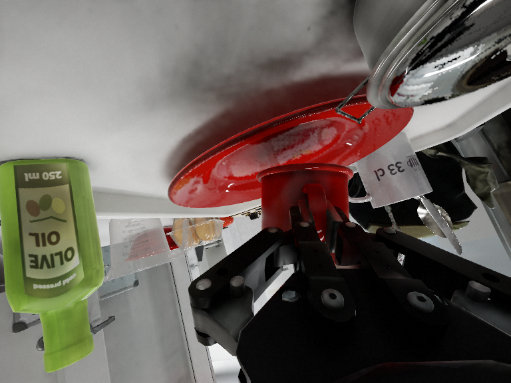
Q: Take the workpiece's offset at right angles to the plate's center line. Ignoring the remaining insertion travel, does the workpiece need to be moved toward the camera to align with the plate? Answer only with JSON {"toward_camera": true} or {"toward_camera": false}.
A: {"toward_camera": false}
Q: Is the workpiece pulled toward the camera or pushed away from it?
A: pulled
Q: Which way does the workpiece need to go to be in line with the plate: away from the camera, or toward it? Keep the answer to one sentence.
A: It needs to go away from the camera.
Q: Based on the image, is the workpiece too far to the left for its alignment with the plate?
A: No
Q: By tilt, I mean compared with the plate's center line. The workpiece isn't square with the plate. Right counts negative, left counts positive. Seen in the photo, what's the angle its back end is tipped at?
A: 18°
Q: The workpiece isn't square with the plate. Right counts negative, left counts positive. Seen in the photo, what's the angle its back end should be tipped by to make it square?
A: -18°
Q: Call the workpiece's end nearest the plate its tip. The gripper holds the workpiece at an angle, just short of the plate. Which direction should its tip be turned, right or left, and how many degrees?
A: Left, 18 degrees
